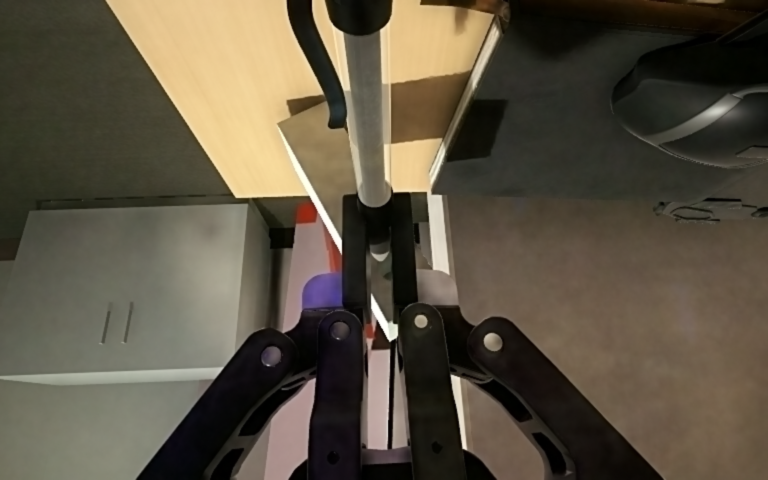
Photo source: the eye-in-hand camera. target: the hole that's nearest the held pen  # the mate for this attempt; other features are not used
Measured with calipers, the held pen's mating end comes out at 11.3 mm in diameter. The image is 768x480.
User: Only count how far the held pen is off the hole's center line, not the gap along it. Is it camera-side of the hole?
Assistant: Yes.
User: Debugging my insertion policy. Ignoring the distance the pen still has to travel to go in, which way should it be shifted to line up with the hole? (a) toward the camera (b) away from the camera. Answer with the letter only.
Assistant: b
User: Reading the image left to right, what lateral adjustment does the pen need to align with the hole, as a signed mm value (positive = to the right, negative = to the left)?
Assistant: +6 mm
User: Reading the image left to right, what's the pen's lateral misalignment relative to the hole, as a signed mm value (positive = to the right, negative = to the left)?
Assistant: -6 mm
